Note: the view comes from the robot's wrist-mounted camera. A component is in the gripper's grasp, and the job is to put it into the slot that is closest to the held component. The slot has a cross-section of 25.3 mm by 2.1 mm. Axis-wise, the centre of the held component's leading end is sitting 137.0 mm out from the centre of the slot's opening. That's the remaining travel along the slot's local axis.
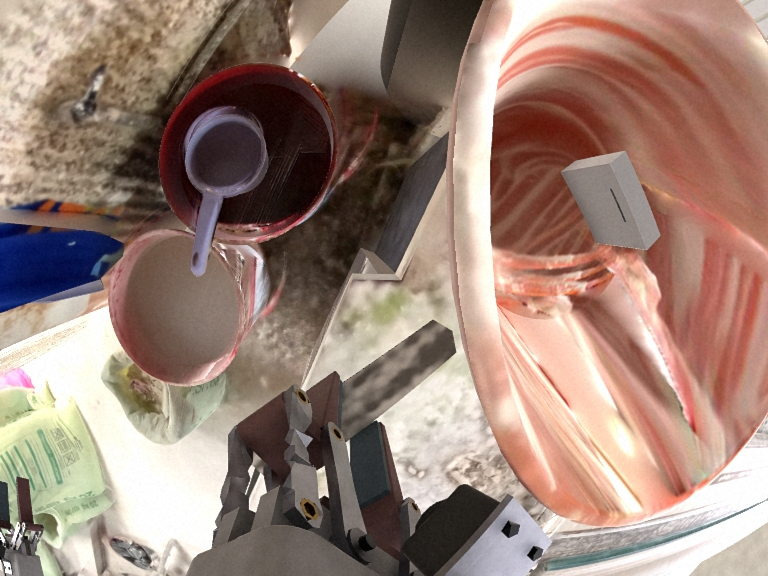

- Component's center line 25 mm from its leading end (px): (416, 358)
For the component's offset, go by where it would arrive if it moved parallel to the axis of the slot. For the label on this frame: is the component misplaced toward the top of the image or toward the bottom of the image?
Top
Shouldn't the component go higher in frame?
No
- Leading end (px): (452, 330)
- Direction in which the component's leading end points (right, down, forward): [0.79, -0.60, 0.07]
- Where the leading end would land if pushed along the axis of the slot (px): (613, 197)
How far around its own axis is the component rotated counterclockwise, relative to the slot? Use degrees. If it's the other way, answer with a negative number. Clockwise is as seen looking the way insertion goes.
1
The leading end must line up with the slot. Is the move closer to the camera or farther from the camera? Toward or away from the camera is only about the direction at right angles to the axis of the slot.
Farther
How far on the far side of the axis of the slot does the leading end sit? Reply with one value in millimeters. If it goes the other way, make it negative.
-1.8
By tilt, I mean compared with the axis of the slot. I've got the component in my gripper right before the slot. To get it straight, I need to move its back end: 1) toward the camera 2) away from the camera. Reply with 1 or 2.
2
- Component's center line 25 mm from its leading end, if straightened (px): (415, 357)
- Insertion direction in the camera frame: [0.80, -0.59, -0.02]
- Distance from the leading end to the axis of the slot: 6.1 mm
